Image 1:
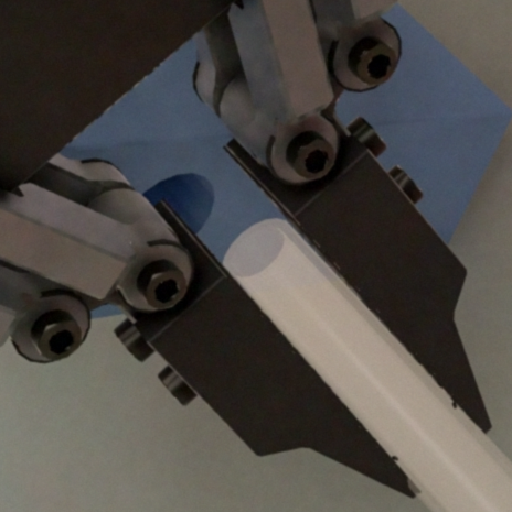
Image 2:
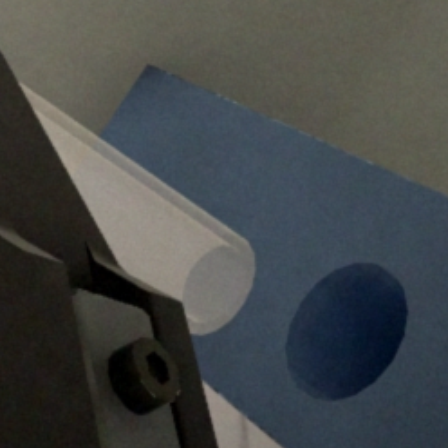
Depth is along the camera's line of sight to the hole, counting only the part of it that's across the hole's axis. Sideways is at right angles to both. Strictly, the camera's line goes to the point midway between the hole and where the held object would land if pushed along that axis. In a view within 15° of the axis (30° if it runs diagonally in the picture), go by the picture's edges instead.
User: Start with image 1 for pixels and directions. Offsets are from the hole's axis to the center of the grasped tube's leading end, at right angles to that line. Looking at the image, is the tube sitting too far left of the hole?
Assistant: No
